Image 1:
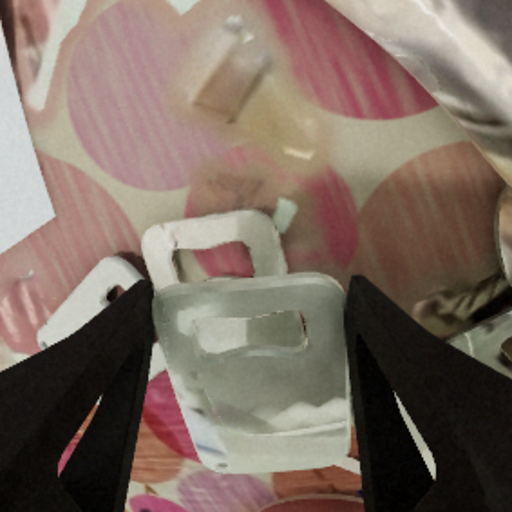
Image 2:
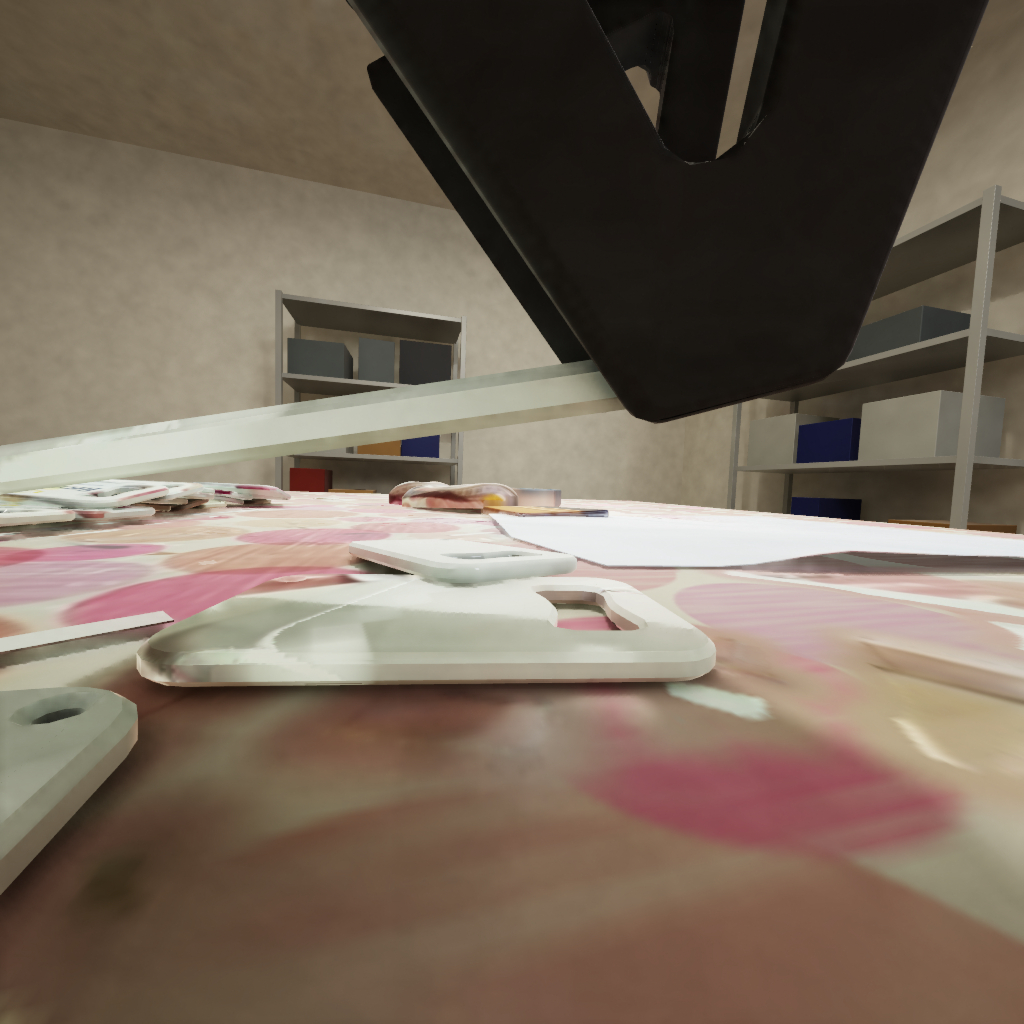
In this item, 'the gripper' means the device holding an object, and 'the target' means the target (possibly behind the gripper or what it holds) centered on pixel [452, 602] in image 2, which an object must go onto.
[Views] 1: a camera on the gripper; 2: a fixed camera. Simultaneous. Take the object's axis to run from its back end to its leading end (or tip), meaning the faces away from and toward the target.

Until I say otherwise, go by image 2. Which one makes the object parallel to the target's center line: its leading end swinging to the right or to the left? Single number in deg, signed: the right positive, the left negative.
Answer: -11
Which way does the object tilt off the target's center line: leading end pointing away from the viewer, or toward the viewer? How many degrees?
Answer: 8 degrees away
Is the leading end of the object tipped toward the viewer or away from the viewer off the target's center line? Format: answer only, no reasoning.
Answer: Away
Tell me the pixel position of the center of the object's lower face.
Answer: [415, 434]
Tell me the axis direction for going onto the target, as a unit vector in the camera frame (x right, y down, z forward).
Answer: [-0.03, 1.00, 0.06]
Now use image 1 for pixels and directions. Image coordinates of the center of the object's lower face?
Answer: [262, 389]
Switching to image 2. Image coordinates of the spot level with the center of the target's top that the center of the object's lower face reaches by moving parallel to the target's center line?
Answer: [411, 633]
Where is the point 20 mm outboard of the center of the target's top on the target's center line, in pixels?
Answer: [455, 497]
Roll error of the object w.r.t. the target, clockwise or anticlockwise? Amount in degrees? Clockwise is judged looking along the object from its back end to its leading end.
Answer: 8 degrees clockwise
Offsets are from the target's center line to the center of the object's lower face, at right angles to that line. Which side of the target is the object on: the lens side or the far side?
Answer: the lens side
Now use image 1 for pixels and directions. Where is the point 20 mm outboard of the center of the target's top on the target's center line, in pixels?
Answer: [213, 361]
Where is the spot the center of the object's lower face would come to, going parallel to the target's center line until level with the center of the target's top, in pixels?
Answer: [279, 337]
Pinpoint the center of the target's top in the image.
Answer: [230, 329]
